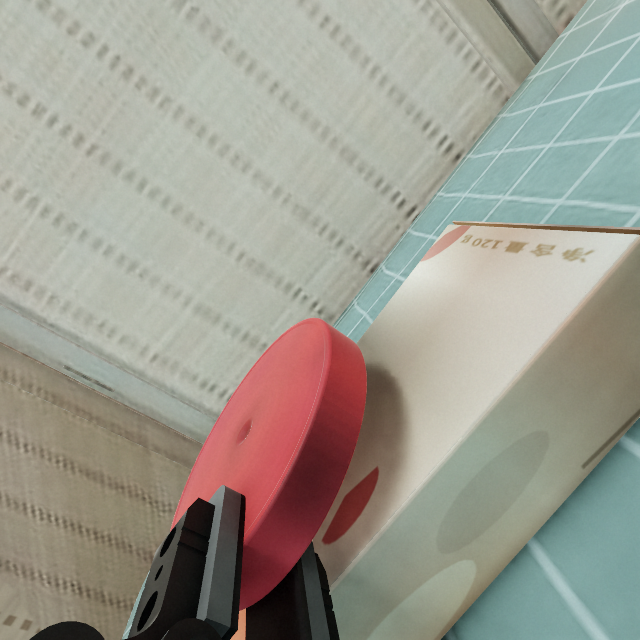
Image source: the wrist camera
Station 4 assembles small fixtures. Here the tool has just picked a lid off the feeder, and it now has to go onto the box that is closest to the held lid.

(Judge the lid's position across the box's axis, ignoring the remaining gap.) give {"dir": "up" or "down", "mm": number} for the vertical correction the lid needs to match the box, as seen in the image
{"dir": "up", "mm": 5.4}
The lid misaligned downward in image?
Yes
